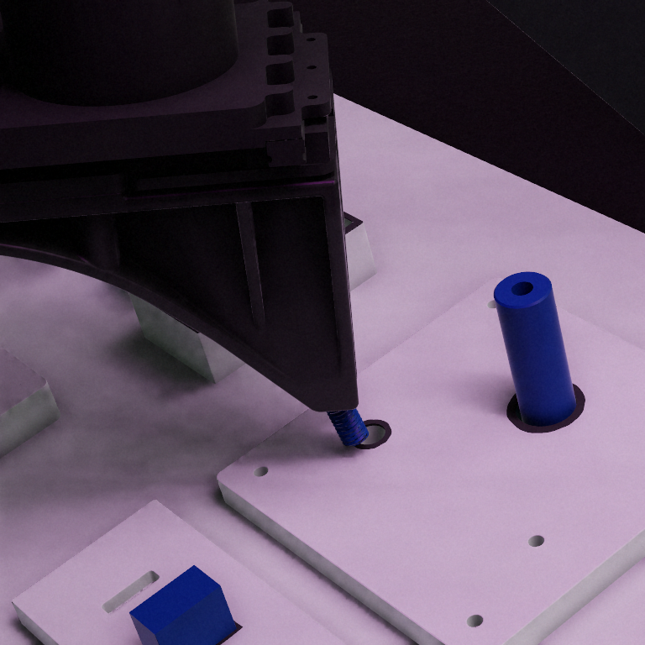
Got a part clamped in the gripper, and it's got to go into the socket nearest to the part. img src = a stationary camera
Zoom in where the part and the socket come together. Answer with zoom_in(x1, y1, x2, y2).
zoom_in(320, 390, 430, 500)
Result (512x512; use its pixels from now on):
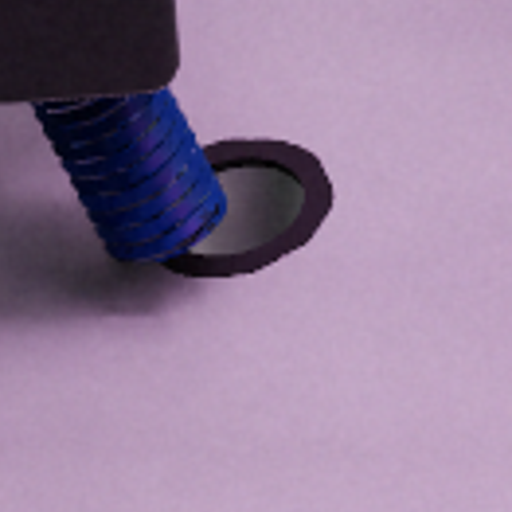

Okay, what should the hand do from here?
Swing the part's top 9.6° right and 9.9° to the near side, pivoting on its leading end. Move the part 4.1 mm right and 4.9 mm to the far side. Then slide it straight in.

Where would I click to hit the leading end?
(168, 226)

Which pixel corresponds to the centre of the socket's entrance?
(233, 206)

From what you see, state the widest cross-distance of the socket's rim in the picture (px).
144 px

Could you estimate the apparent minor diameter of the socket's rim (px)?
91 px

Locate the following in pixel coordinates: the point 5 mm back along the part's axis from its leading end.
(133, 161)

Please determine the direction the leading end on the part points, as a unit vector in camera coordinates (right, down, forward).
[0.41, 0.80, 0.44]

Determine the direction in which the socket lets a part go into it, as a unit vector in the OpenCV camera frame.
[0.23, 0.77, 0.59]

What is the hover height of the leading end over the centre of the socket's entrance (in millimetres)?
4.0 mm

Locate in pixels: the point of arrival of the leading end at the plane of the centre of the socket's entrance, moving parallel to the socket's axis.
(182, 276)
